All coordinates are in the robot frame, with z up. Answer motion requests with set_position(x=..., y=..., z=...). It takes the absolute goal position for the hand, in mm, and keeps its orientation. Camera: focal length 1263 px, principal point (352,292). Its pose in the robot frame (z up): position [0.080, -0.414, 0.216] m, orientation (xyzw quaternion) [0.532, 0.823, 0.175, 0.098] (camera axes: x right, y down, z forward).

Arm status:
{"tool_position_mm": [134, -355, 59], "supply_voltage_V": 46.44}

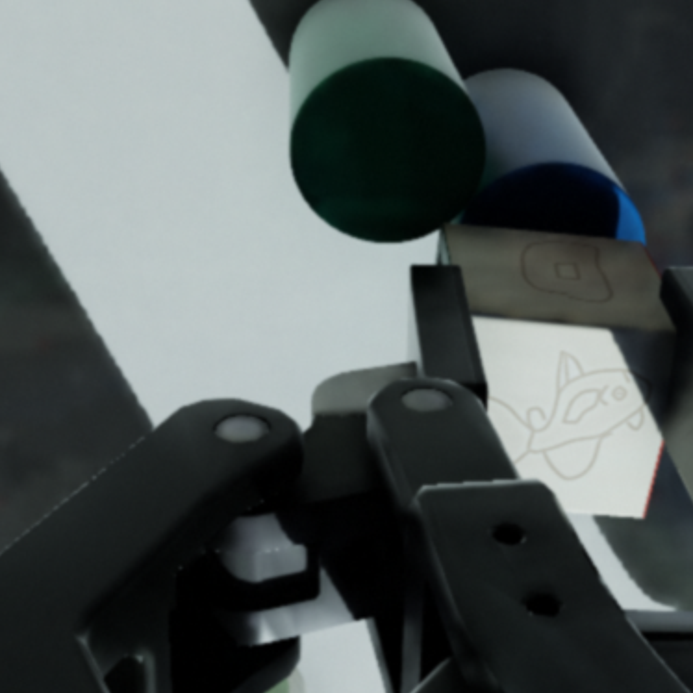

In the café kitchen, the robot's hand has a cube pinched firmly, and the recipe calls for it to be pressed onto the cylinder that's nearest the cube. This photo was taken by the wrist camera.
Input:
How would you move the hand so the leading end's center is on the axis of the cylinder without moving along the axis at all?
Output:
set_position(x=124, y=-355, z=59)
